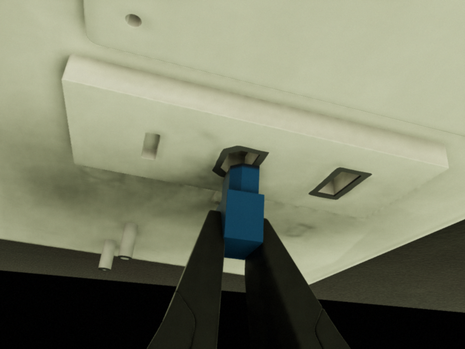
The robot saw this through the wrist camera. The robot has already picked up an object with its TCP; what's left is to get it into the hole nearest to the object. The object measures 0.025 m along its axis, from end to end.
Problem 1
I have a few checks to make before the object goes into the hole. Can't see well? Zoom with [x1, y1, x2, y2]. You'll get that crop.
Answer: [180, 140, 320, 280]
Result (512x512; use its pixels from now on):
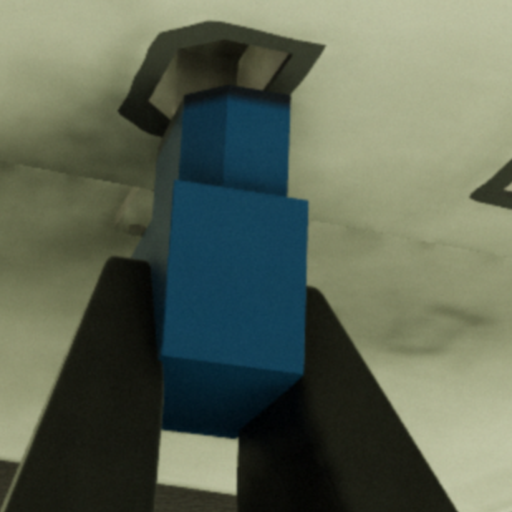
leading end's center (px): (217, 129)
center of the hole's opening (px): (211, 89)
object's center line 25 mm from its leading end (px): (201, 396)
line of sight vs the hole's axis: 62°
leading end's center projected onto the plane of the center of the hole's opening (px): (220, 99)
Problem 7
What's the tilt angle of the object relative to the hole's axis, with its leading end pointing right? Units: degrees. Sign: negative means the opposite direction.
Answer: -1
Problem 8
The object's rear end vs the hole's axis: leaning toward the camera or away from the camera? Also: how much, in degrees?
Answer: 0°
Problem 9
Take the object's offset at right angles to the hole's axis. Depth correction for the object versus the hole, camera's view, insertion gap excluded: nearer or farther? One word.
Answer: nearer
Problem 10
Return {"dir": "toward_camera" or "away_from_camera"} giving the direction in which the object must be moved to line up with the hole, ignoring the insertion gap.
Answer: {"dir": "toward_camera"}
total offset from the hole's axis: 2.1 mm
